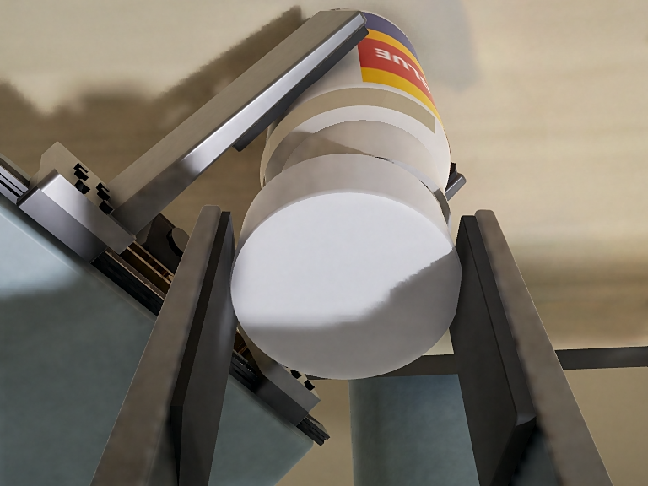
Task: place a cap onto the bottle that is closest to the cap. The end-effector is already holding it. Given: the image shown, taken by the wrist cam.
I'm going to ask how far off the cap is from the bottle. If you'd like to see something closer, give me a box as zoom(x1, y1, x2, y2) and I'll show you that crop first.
zoom(170, 110, 520, 460)
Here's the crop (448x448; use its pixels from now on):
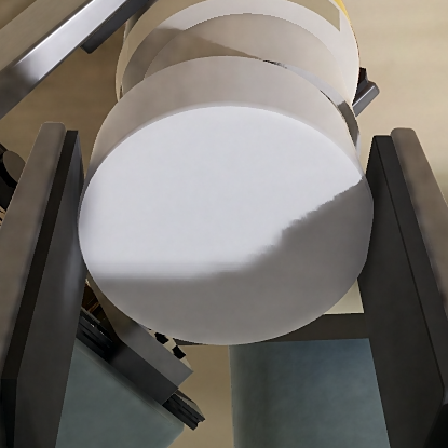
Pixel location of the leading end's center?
(222, 179)
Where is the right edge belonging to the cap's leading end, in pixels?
(355, 171)
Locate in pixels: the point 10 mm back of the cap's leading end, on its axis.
(224, 208)
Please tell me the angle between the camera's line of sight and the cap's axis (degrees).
32
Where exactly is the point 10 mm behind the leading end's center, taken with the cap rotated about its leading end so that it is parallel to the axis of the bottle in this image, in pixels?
(224, 213)
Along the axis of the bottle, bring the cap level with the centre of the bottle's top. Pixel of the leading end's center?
(222, 159)
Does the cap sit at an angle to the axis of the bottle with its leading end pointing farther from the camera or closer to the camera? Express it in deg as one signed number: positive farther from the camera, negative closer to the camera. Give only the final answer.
8
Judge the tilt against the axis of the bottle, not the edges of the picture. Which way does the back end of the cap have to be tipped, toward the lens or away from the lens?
Away from the lens
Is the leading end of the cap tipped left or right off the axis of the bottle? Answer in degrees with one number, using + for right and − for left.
0
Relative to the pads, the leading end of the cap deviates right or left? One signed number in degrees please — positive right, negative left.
-1
